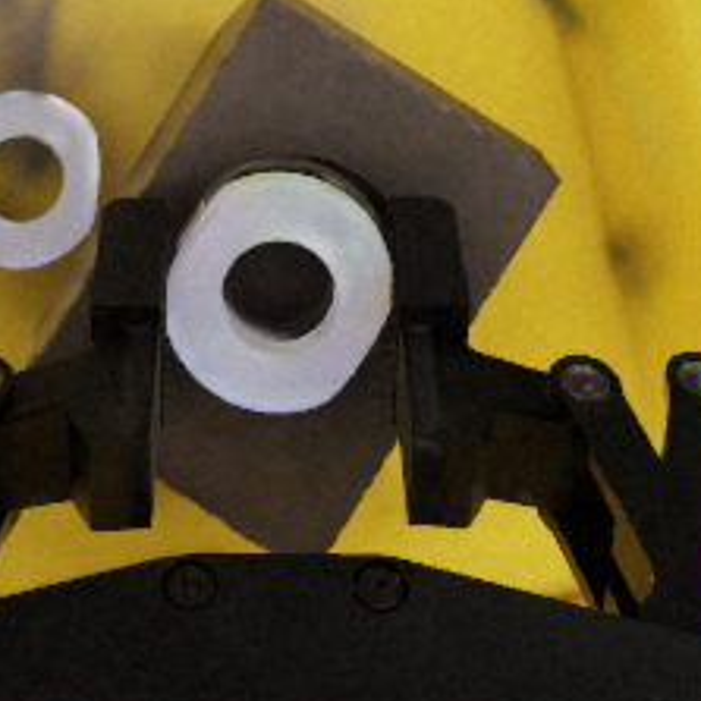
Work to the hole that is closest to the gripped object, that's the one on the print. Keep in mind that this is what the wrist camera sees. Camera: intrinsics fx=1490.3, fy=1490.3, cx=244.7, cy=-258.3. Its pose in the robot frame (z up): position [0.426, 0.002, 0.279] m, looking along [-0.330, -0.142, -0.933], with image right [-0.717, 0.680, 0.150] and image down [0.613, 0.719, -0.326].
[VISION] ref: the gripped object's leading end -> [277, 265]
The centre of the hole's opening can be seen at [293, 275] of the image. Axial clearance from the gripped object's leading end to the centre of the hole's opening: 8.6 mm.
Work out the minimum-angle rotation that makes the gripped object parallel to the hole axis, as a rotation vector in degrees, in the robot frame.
[3, -2, -1]
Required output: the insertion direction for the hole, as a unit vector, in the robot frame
[-0.32, -0.11, -0.94]
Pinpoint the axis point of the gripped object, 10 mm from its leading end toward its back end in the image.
[278, 298]
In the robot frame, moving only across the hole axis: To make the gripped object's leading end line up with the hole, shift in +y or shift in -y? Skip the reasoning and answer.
+y
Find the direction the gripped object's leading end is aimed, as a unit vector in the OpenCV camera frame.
[0.00, -0.03, 1.00]
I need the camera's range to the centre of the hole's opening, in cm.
20.2 cm
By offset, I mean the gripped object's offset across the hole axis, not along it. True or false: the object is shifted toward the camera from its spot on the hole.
True
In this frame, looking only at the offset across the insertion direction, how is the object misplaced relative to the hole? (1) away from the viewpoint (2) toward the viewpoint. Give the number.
2
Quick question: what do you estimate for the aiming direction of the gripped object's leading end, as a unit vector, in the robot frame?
[-0.35, -0.16, -0.92]
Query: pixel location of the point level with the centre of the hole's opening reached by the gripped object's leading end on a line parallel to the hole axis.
[276, 244]
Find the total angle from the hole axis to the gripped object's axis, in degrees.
3 degrees
